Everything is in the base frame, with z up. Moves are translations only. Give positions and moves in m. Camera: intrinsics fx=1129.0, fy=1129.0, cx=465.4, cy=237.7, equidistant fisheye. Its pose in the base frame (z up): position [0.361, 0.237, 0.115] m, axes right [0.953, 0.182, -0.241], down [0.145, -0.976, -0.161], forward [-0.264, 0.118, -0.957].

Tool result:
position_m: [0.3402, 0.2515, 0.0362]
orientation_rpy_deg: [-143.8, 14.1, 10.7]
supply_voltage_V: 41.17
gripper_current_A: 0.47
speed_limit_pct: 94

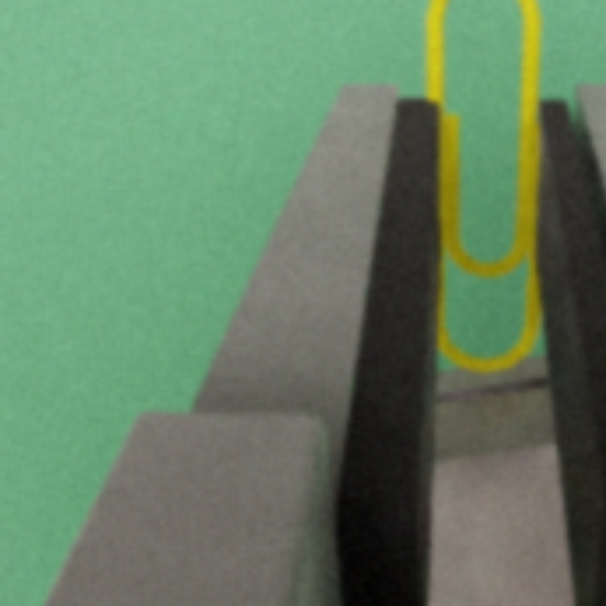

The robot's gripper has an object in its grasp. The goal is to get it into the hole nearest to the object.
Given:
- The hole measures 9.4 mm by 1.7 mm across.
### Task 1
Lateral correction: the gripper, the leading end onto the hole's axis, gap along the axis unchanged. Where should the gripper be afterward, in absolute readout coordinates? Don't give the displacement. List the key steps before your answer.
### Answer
Now at [0.3402, 0.2515, 0.0362]
Move by [0.0004, -0.0002, 0.0005]
x: 0.3402 + 0.0004 = 0.3406
y: 0.2515 - 0.0002 = 0.2513
z: 0.0362 + 0.0005 = 0.0367
Final answer: [0.3406, 0.2513, 0.0367]
